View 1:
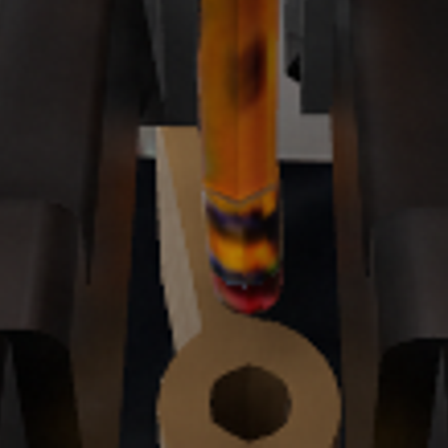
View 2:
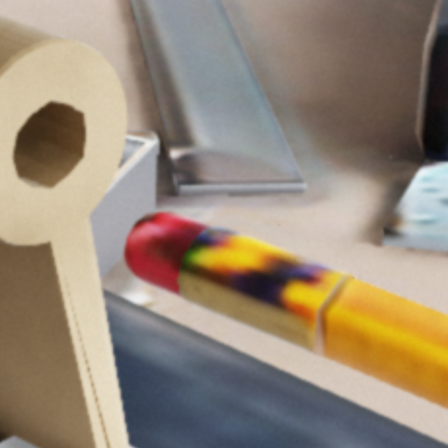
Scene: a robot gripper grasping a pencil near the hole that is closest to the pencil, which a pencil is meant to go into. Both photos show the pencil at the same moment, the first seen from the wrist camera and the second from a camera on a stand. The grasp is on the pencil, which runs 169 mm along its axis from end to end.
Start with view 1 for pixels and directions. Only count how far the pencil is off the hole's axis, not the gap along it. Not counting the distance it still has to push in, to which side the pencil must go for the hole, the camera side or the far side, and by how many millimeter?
To the camera side, 6.3 mm.
